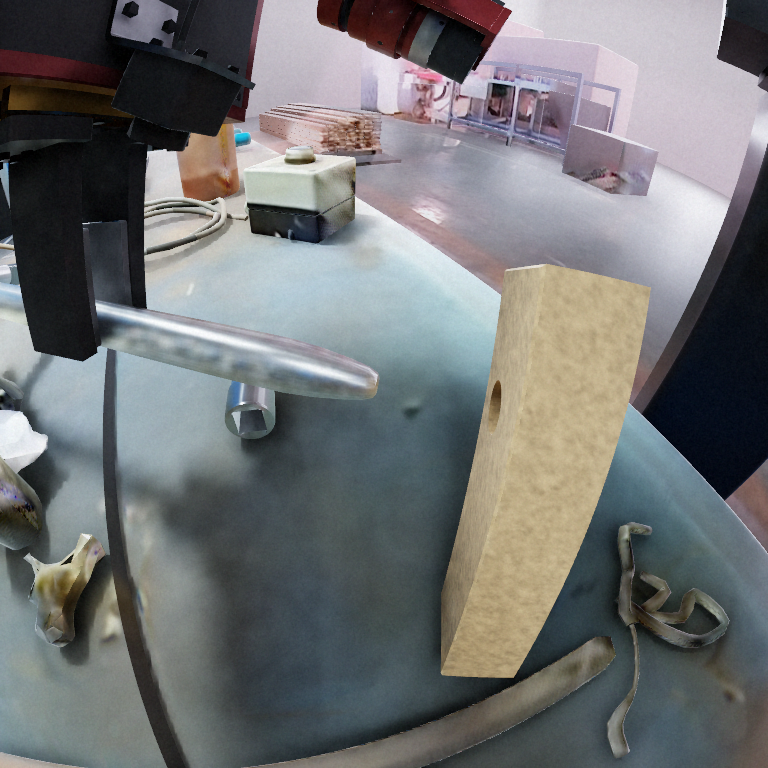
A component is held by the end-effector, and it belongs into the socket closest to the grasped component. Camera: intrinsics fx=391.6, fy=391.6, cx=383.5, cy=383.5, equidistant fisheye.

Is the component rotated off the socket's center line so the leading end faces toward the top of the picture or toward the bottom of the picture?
Down
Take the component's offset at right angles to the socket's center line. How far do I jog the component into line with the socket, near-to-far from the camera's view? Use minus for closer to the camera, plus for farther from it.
-8 mm
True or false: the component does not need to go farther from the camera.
True
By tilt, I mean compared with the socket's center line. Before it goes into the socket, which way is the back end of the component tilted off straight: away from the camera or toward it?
The back end is tilted 2° toward the camera.
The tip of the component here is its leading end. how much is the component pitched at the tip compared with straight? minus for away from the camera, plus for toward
-2°
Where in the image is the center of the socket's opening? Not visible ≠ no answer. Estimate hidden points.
[494, 407]
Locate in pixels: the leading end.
[377, 385]
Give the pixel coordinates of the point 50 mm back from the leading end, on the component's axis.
[204, 346]
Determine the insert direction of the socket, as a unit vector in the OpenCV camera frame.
[0.99, 0.13, -0.08]
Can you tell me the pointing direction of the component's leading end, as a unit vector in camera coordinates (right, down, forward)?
[0.97, 0.22, -0.04]
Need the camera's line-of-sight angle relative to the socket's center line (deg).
78°
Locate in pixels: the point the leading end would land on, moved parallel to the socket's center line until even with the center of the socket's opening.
[488, 400]
